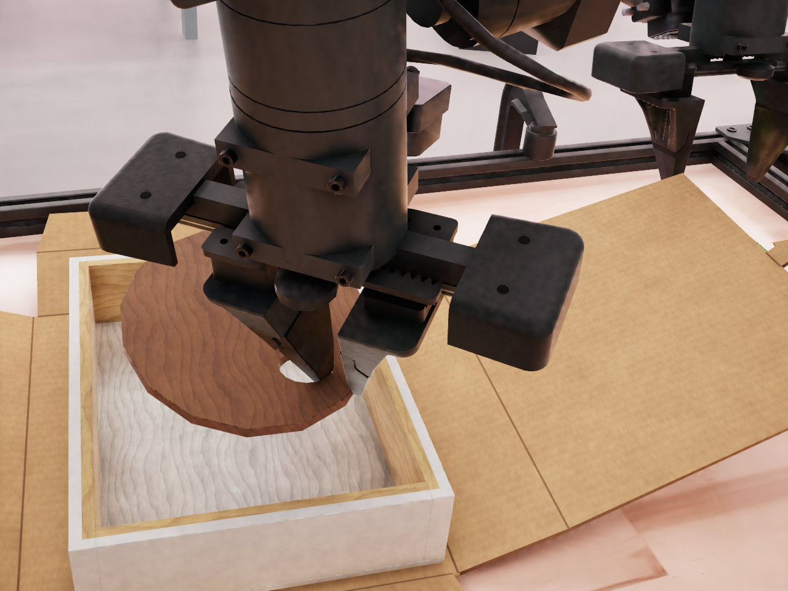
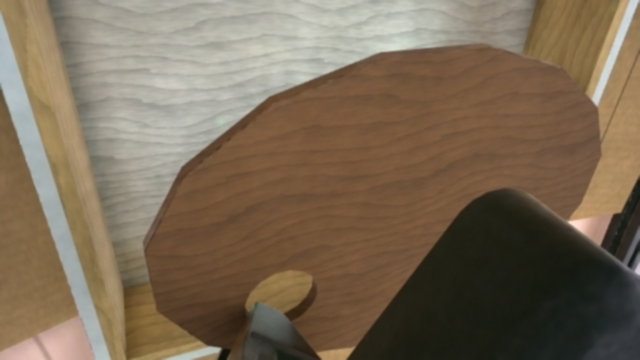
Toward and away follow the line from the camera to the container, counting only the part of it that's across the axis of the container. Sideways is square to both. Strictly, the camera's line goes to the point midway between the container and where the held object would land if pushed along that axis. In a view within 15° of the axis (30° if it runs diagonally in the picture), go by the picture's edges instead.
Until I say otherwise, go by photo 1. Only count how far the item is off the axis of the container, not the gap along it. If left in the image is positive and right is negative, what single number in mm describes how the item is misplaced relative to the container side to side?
-5.0 mm
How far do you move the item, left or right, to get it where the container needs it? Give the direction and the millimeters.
5.0 mm left
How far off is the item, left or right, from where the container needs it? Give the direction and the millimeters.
5.0 mm right
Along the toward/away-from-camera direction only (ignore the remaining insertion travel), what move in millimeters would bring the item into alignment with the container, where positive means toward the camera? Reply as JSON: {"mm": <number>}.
{"mm": 3.6}
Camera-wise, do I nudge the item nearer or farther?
nearer
